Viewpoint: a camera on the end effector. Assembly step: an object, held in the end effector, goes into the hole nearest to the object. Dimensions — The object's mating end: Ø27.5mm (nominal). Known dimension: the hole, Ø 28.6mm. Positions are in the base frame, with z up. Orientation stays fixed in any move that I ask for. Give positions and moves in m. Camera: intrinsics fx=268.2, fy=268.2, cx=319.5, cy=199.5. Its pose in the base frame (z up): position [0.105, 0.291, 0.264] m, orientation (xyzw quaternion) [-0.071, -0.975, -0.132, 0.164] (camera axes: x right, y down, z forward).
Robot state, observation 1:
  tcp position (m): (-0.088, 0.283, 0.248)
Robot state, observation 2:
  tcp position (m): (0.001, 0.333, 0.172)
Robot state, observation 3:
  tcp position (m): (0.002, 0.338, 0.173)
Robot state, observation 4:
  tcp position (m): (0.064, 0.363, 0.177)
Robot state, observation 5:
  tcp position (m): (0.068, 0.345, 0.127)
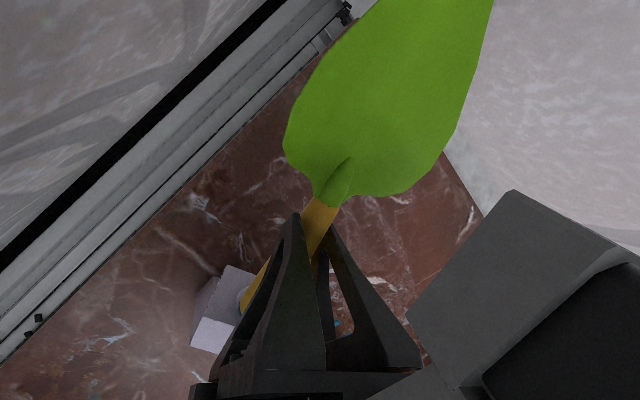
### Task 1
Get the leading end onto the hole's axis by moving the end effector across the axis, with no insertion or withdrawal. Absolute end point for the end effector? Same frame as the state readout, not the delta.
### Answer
(0.065, 0.341, 0.120)
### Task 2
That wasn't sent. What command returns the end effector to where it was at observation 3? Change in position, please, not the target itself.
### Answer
(-0.066, -0.007, 0.046)
